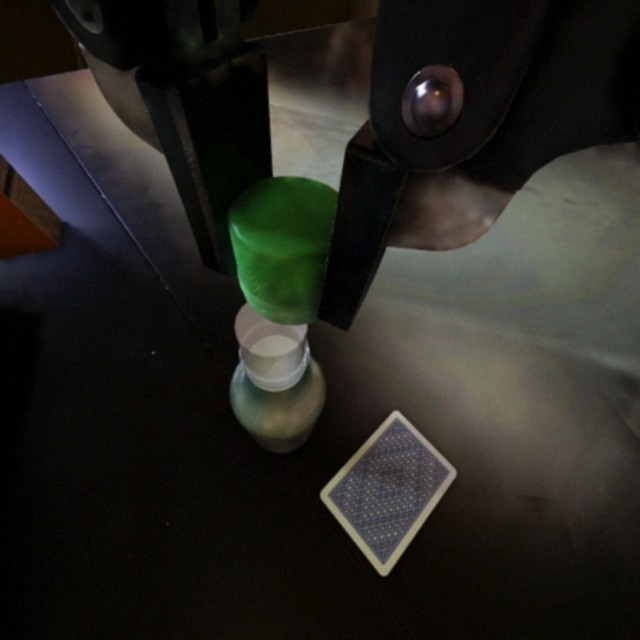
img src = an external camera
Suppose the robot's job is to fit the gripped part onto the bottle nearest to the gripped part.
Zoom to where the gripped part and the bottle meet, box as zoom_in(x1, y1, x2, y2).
zoom_in(140, 120, 390, 370)
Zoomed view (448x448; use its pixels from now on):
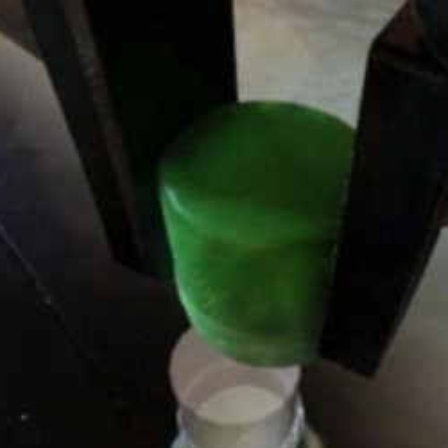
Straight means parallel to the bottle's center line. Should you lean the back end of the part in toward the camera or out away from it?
toward
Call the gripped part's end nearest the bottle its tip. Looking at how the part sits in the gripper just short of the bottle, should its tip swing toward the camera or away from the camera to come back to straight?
Its tip should swing 3.3° away from the camera.
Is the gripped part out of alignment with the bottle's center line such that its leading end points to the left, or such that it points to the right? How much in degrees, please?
0.0°
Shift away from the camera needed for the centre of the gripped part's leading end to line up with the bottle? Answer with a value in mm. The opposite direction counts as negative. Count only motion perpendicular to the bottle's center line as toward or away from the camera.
-4.4
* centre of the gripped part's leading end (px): (273, 295)
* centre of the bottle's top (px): (236, 364)
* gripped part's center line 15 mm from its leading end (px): (274, 216)
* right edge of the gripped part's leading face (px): (358, 293)
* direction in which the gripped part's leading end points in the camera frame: [-0.09, 0.53, 0.84]
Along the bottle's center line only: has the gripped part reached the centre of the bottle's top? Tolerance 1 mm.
no
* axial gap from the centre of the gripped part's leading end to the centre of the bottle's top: 12.6 mm
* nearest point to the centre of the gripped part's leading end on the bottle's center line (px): (231, 322)
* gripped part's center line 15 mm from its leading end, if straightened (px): (275, 221)
